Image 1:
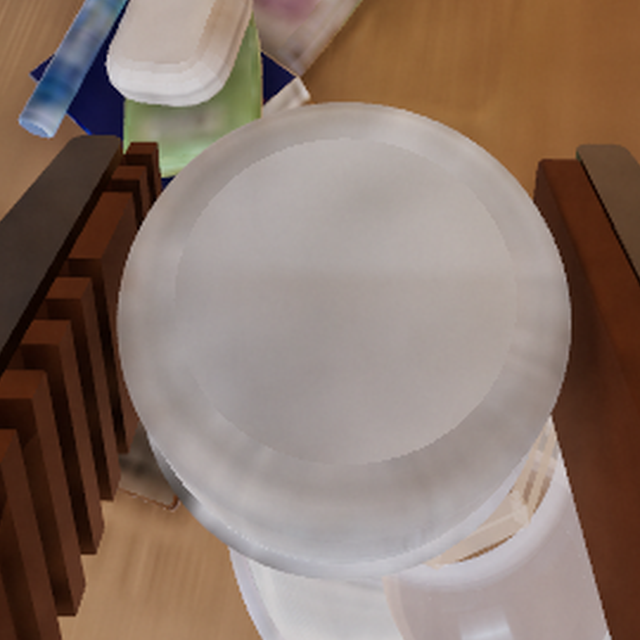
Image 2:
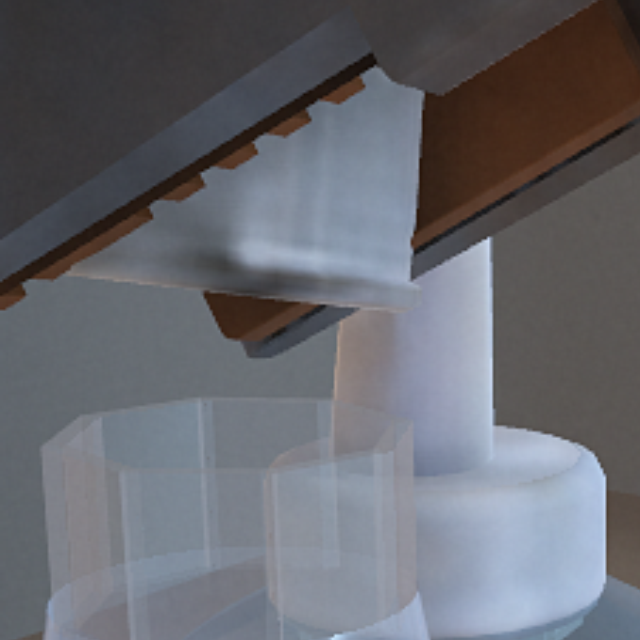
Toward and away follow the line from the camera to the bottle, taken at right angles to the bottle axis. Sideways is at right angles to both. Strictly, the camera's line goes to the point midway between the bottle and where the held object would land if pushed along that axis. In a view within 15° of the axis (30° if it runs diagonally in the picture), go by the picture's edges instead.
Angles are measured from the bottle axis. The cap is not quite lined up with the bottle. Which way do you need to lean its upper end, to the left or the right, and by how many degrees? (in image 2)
To the left, 7.9°
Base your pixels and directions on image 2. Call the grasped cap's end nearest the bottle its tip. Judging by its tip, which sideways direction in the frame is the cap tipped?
Left
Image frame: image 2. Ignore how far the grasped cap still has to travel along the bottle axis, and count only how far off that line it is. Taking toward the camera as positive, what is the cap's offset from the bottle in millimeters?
3.3 mm
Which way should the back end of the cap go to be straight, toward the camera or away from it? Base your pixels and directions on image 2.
Toward the camera, by 9.3°.
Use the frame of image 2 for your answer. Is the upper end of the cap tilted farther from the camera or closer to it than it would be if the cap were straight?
farther
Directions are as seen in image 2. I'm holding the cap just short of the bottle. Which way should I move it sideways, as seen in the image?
Right.
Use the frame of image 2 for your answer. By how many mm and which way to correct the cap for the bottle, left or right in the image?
2.6 mm right
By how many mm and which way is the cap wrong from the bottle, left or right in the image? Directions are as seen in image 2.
2.6 mm left
